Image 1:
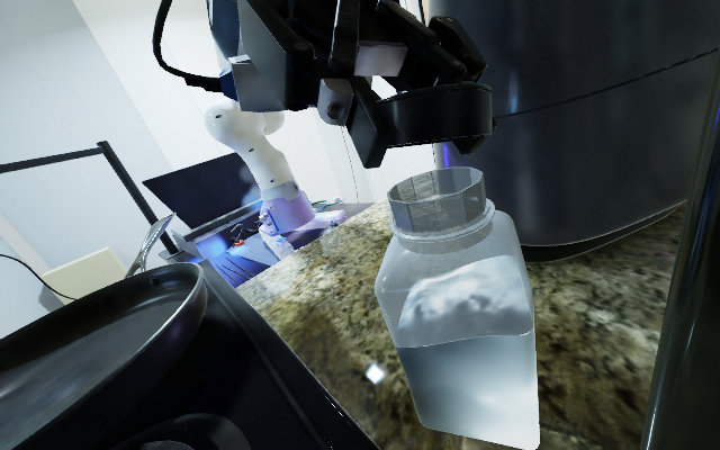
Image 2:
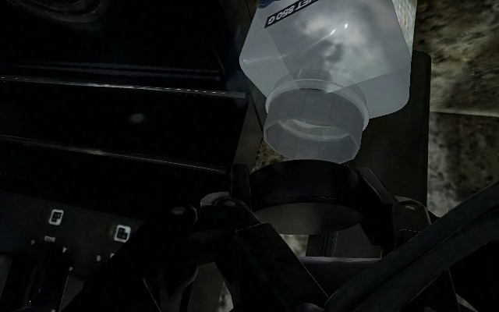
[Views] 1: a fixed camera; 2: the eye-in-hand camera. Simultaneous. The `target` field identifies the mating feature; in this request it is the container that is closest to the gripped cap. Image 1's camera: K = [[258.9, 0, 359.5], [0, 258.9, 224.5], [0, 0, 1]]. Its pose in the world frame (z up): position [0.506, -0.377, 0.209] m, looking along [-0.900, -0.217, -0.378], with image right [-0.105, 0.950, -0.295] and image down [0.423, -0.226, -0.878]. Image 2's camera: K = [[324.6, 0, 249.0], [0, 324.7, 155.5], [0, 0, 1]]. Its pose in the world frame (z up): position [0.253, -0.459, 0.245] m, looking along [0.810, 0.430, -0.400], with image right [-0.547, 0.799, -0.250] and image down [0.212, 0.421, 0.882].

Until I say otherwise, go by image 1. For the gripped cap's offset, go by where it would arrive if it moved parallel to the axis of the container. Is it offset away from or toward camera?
Toward
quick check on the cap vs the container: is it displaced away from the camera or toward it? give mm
toward the camera, 2 mm
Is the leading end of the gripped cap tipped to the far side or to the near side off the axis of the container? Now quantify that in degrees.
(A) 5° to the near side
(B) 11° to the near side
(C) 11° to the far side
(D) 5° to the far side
B
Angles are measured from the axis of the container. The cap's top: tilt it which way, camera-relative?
Toward the camera.
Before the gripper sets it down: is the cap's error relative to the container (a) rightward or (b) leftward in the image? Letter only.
a
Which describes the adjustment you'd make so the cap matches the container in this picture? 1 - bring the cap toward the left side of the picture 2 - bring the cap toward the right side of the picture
1
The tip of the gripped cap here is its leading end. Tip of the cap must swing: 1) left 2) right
2
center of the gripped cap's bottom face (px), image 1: (427, 143)
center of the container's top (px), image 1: (431, 183)
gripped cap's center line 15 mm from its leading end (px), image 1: (426, 109)
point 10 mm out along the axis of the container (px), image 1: (428, 164)
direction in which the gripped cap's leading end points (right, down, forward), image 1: [0.11, 0.96, 0.25]
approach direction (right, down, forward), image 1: [0.29, 0.88, 0.38]
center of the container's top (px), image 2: (309, 144)
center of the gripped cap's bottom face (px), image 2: (300, 183)
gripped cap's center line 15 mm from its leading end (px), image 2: (302, 213)
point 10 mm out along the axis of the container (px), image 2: (305, 161)
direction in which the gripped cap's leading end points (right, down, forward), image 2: [0.02, -0.89, 0.46]
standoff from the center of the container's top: 21 mm
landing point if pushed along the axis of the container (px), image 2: (308, 146)
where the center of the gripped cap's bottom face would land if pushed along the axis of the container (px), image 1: (435, 183)
